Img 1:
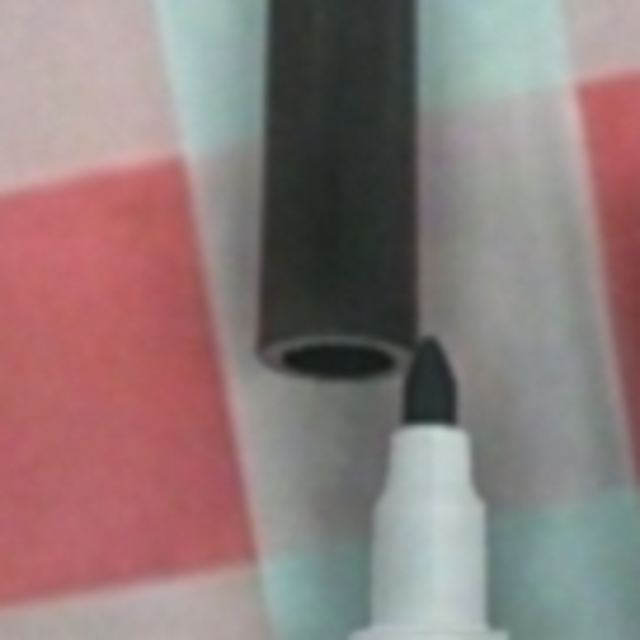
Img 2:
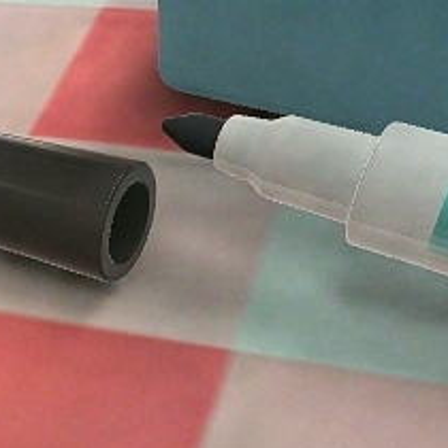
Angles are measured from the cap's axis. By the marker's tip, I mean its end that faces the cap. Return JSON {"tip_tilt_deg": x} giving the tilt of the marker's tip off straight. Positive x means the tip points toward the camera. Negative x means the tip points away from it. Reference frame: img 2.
{"tip_tilt_deg": 4}
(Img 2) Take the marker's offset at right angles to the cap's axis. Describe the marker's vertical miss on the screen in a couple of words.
Too far up
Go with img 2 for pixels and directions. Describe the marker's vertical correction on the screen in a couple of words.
Move it down
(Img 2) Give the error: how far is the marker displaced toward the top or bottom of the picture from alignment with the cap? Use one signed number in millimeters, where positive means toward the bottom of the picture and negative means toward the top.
-13.1 mm
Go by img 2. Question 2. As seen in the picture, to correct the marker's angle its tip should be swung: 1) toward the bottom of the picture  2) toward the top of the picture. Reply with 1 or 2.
1
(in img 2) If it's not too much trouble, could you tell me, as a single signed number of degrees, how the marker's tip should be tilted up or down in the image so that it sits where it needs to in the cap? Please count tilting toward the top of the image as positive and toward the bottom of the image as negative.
-3°
